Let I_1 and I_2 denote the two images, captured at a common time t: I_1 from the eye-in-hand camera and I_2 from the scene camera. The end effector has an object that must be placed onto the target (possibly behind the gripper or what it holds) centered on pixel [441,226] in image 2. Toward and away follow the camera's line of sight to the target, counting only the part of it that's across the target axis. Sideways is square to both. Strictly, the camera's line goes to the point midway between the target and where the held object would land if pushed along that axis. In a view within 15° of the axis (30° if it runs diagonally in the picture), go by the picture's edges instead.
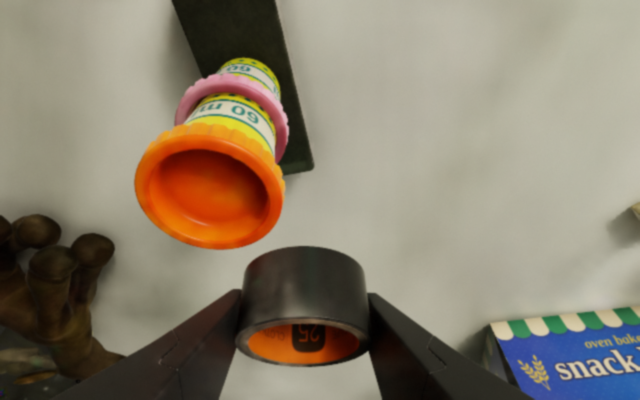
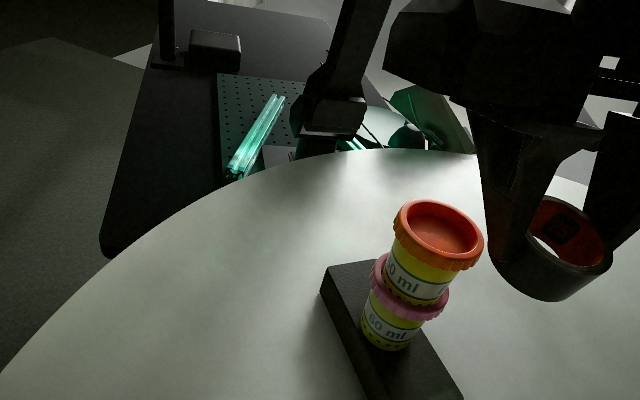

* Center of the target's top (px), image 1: (209, 201)
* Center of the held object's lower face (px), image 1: (304, 279)
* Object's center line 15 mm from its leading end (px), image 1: (303, 316)
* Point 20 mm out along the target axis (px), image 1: (195, 243)
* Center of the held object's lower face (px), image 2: (530, 260)
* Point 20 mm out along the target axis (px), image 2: (456, 198)
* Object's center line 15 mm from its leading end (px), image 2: (548, 243)
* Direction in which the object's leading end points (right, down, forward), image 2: [-0.20, 0.65, 0.73]
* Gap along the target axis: 8.2 mm
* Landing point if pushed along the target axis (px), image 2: (521, 271)
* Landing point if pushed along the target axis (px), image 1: (304, 263)

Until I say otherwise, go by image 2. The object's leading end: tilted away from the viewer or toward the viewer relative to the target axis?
Away

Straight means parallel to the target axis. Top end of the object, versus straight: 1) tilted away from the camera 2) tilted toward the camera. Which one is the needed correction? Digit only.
1

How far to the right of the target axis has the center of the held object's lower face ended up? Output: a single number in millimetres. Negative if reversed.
45.6

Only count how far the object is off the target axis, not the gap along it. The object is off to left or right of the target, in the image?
Right
